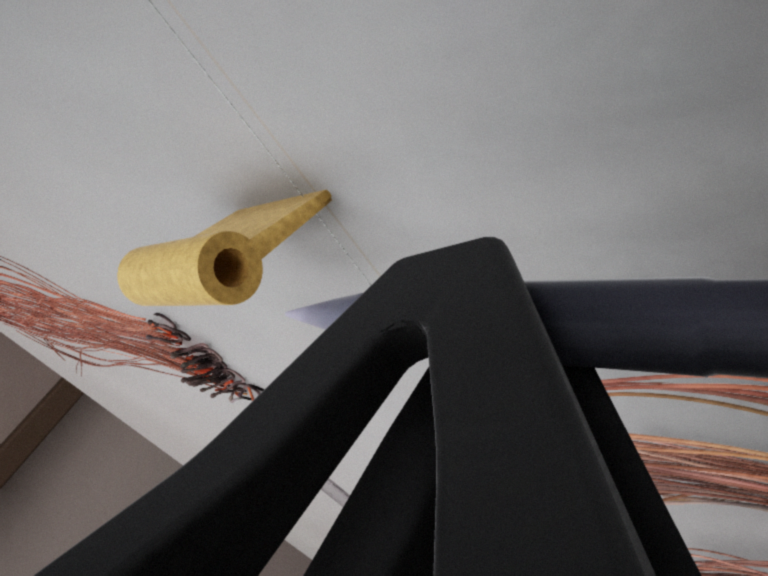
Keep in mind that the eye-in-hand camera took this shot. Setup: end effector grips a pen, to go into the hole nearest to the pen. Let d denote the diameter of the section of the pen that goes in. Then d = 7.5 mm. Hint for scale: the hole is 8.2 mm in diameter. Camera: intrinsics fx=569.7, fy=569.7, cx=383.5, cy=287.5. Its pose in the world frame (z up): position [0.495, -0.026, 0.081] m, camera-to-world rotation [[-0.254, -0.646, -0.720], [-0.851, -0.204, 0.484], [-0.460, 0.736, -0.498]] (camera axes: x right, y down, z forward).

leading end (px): (286, 314)
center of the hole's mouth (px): (231, 267)
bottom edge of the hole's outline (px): (232, 287)
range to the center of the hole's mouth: 12.4 cm
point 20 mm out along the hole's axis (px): (288, 262)
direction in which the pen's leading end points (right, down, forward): [-0.74, 0.01, 0.67]
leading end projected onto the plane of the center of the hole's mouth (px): (193, 313)

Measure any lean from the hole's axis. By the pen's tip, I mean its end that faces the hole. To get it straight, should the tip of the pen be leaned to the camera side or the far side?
Lean it 3° to the far side.

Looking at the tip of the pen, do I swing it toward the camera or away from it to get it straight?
Away

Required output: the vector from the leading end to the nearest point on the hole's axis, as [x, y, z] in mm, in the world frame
[0.0, 0.0, -12.7]

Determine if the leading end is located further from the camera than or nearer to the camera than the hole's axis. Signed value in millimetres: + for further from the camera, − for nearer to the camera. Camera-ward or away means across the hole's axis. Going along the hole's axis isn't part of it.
-9.0

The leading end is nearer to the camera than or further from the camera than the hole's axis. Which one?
nearer

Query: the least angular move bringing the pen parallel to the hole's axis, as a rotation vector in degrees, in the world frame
[-1, 0, 3]

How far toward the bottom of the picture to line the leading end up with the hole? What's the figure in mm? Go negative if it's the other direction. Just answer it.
-8.9

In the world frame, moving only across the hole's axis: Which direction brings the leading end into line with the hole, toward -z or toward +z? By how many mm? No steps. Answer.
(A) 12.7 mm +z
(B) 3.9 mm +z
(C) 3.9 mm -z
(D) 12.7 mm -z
D

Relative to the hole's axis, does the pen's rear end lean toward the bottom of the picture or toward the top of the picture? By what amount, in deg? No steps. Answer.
down, 1 deg

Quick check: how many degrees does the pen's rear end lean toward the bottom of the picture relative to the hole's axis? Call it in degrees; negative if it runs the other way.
1
